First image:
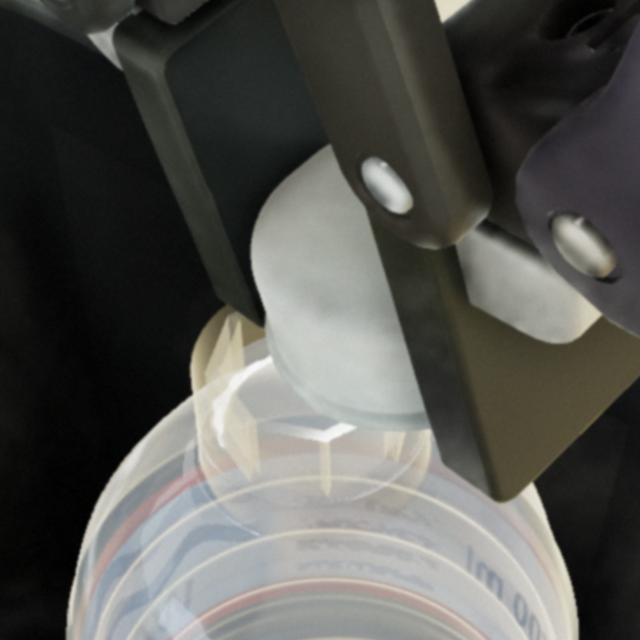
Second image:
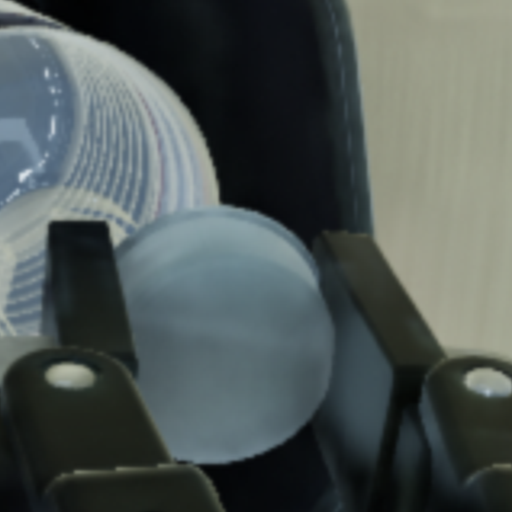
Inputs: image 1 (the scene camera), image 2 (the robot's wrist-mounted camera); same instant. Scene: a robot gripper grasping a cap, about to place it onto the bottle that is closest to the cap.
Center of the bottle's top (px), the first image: (310, 360)
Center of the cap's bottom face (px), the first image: (418, 307)
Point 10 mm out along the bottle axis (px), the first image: (307, 294)
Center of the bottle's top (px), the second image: (76, 304)
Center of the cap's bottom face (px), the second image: (206, 318)
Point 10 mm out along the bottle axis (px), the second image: (90, 326)
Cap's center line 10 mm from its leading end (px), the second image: (218, 356)
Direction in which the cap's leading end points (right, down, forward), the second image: [0.00, -0.39, 0.92]
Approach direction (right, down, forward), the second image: [-0.11, -0.23, 0.97]
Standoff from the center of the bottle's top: 16 mm
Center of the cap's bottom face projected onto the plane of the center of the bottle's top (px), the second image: (175, 284)
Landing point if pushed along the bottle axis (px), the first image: (415, 415)
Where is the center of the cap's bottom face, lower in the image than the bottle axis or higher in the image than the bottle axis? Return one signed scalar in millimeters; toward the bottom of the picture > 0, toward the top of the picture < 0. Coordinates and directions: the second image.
-2
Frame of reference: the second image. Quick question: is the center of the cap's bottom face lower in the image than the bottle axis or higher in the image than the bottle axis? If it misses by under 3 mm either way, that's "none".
none
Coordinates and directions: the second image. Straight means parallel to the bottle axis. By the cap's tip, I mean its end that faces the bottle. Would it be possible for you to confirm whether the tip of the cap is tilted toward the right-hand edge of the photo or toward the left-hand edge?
It is tilted toward the right-hand edge.
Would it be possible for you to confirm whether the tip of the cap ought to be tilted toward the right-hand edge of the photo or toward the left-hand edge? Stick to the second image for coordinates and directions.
It ought to be tilted toward the left-hand edge.
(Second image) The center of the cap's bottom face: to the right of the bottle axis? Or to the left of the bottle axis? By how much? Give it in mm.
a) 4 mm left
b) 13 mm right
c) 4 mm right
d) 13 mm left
b
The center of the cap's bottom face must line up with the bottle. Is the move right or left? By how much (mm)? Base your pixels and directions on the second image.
Left, 13 mm
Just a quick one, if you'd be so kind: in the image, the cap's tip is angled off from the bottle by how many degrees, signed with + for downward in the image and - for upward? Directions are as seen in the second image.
-10°
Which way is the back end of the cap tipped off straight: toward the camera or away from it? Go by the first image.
The back end is tipped toward the camera.
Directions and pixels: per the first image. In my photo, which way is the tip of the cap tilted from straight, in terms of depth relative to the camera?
Away from the camera
